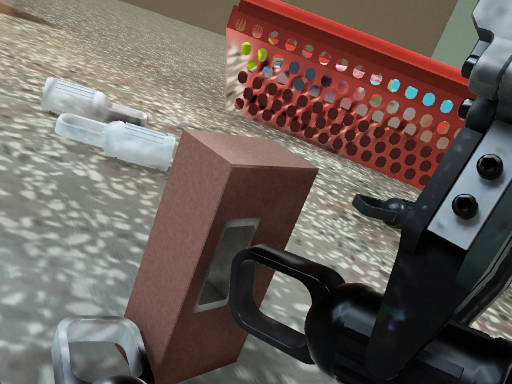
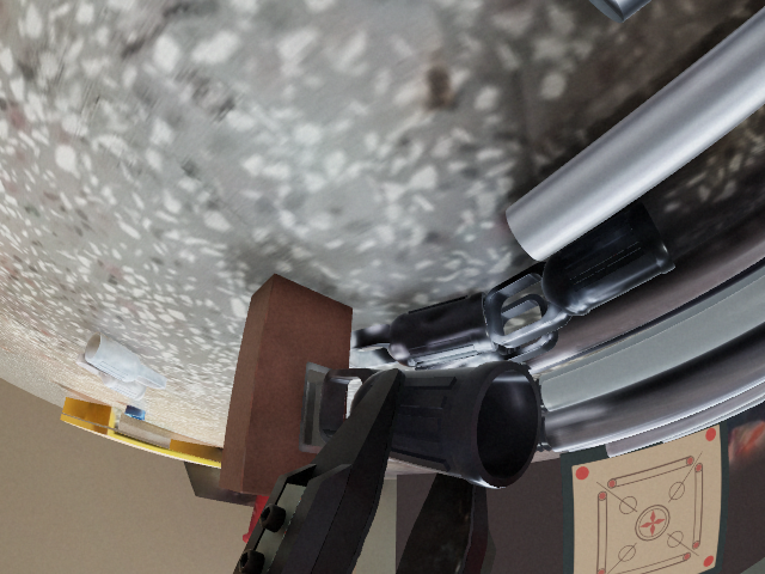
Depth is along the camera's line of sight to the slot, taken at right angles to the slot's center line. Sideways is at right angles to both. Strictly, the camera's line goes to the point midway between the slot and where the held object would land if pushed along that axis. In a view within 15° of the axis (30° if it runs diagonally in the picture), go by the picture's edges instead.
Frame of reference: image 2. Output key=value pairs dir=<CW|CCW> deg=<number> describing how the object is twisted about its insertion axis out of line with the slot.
dir=CCW deg=7.0

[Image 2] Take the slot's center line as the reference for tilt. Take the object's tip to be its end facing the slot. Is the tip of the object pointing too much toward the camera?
No

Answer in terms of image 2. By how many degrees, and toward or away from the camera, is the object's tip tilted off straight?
9.9 degrees, away from the camera.

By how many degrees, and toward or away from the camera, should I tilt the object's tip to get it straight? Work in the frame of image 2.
9.9 degrees, toward the camera.

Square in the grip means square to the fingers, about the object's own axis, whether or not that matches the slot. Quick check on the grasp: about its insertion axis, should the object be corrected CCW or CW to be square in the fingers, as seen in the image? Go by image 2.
CW

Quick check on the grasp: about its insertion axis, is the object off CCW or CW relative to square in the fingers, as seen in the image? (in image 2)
CCW

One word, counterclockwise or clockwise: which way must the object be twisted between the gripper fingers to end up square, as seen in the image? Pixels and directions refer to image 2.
clockwise

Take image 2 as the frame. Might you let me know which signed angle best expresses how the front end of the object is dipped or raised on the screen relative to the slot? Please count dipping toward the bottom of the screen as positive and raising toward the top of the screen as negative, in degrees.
-11.7°
